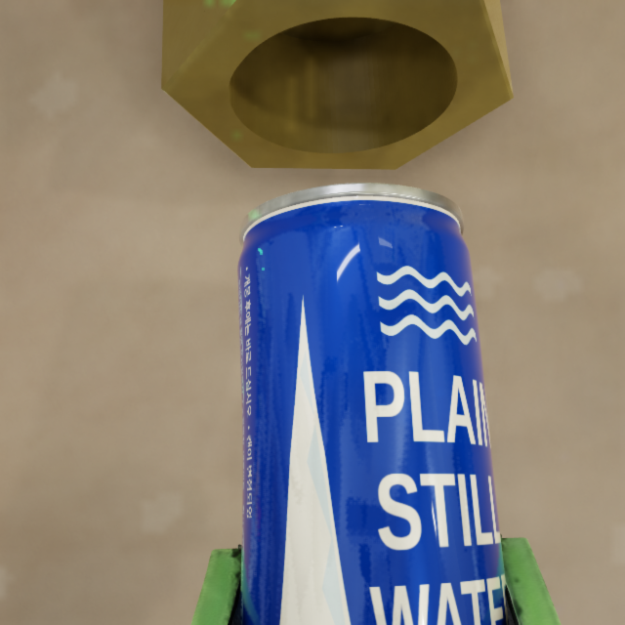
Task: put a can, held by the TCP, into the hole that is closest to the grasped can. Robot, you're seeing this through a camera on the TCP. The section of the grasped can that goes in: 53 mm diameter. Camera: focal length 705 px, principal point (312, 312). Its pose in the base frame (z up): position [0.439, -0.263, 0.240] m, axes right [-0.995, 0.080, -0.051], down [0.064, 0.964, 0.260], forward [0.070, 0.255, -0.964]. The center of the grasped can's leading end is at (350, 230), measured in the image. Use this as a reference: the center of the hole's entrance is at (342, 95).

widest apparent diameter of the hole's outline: 229 px
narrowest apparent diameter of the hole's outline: 134 px

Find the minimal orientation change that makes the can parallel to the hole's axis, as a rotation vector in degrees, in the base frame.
[0, 0, 0]
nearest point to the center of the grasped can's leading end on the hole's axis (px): (350, 223)
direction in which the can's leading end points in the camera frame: [-0.03, -0.96, 0.29]
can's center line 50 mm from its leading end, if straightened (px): (363, 448)
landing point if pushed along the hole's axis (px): (342, 104)
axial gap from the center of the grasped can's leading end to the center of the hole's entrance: 33.5 mm

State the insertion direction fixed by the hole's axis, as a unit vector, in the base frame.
[0.00, -0.85, -0.52]

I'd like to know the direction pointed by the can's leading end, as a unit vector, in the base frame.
[-0.01, -0.85, -0.53]

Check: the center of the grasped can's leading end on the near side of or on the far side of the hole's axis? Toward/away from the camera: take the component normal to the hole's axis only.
far side
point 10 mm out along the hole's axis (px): (344, 132)

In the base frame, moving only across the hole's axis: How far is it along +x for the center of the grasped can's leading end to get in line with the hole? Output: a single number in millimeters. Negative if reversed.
-0.1
